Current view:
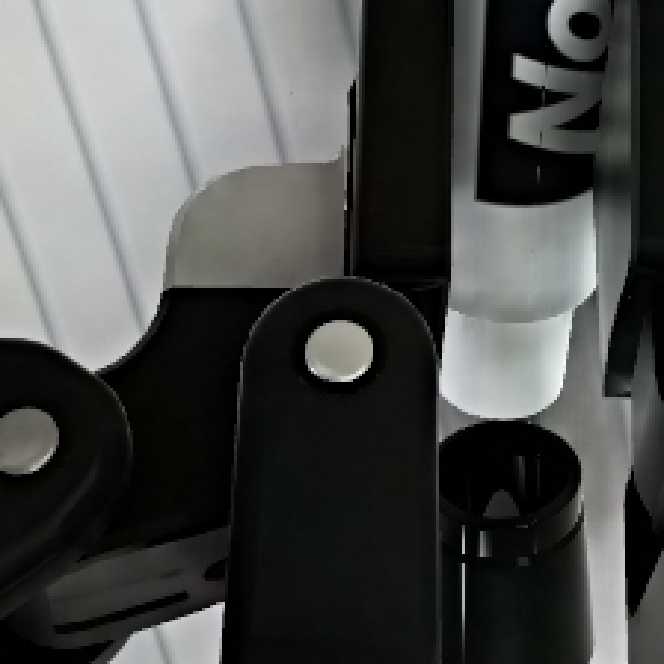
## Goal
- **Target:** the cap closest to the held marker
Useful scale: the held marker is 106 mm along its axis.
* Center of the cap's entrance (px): [501, 470]
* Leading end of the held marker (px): [499, 376]
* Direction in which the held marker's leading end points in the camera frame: [-0.05, 0.89, 0.45]
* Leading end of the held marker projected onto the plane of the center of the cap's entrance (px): [502, 467]
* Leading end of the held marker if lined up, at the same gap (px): [498, 379]
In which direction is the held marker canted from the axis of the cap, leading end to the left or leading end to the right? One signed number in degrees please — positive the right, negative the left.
-4
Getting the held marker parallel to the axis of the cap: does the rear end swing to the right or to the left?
Left
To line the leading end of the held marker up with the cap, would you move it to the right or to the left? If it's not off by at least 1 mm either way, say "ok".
ok
